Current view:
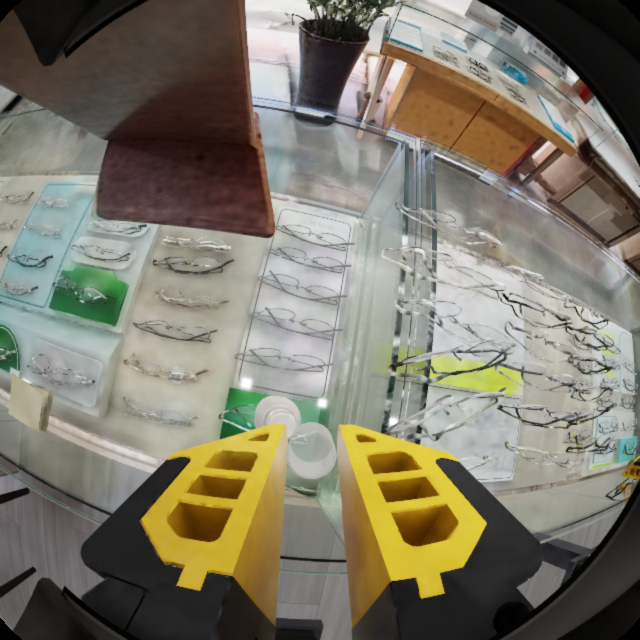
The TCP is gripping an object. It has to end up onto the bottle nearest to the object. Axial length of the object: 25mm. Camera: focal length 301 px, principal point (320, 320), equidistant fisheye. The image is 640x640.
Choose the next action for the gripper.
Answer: Tilt the object's rear end 9° right, pivoting on its leading end. Shift the object 10 mm left and 4 mm up in the image. Then slide it straight on.
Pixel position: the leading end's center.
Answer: (311, 442)
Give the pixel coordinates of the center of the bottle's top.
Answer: (283, 426)
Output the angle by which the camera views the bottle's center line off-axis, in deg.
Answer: 7
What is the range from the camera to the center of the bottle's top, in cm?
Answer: 14.4 cm
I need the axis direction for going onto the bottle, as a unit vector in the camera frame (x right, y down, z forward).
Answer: [-0.18, 0.25, 0.95]
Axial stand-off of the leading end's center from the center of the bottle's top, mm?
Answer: Hard to tell when looking along the axis: about 20 to 35 mm. A side view would settle it.
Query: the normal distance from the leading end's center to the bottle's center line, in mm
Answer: 10
